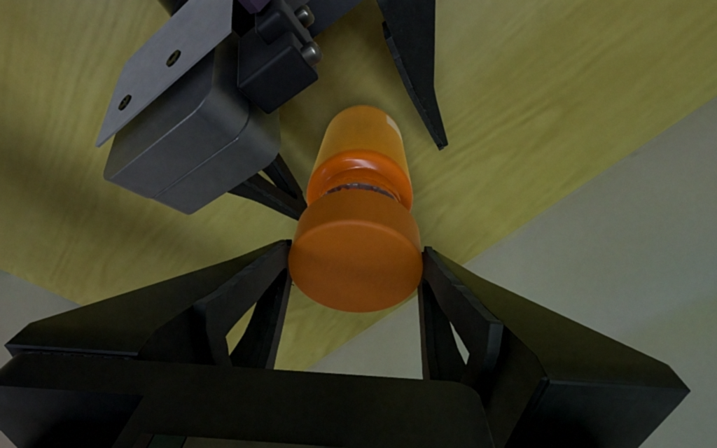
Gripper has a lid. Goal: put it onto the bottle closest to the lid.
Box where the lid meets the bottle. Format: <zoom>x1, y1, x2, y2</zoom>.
<zoom>250, 120, 440, 310</zoom>
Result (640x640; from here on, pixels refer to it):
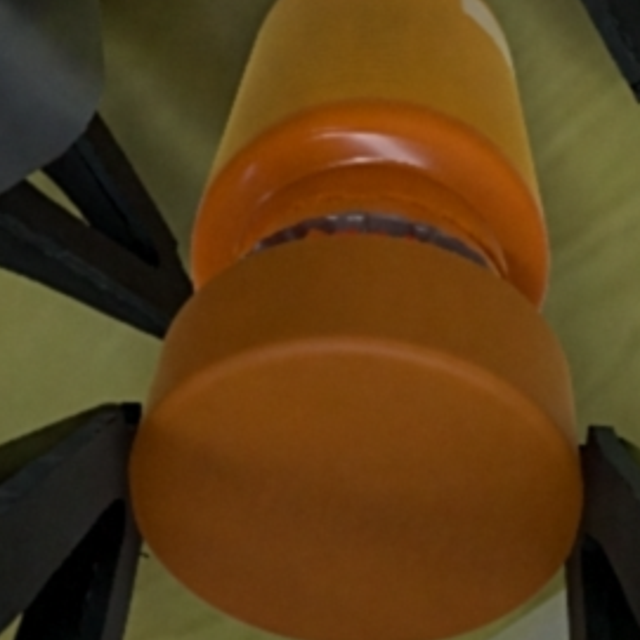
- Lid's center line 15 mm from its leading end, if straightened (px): (357, 487)
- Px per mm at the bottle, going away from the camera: 6.3
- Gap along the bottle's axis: 10.5 mm
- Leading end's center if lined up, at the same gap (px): (359, 403)
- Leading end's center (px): (362, 404)
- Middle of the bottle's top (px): (362, 353)
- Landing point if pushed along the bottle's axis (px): (365, 354)

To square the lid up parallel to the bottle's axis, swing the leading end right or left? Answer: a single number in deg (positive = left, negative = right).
1

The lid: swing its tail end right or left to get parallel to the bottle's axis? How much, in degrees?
Right, 1°
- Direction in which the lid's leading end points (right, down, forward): [0.06, -0.64, 0.77]
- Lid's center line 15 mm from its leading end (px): (355, 495)
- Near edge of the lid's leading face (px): (373, 232)

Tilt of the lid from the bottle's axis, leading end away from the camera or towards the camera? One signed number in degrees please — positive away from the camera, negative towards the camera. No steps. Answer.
-5

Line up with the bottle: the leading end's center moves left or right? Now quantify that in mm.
Left, 0.4 mm
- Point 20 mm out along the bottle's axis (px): (356, 453)
